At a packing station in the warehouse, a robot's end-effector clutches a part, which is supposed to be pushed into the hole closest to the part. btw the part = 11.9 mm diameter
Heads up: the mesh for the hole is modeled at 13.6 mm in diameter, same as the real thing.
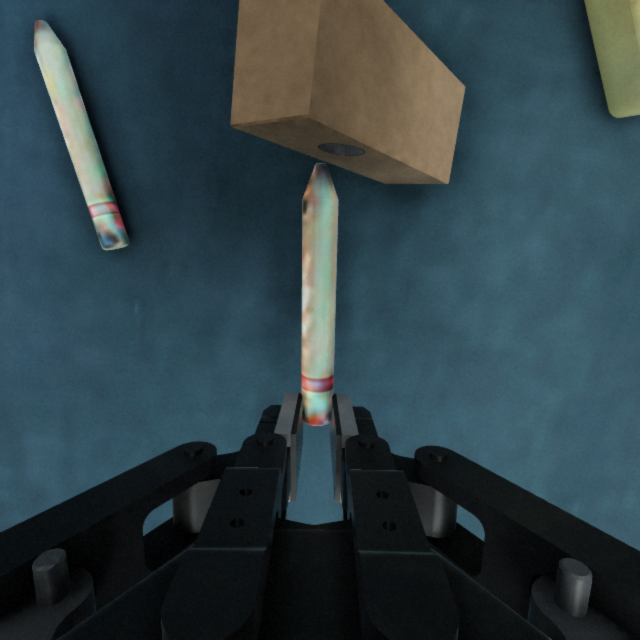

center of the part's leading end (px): [321, 163]
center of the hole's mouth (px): [341, 149]
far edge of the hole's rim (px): [340, 154]
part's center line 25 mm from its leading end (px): [319, 241]
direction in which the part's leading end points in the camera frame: [0.02, -0.97, -0.25]
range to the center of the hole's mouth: 13.6 cm
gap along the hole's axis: 3.9 mm
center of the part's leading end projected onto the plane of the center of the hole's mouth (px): [322, 150]
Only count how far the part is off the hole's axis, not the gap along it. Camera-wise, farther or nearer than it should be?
Farther
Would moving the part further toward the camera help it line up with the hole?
Yes
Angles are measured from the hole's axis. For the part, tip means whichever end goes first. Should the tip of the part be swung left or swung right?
It should be swung right.
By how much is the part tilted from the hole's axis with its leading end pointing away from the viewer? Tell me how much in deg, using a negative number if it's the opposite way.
-3
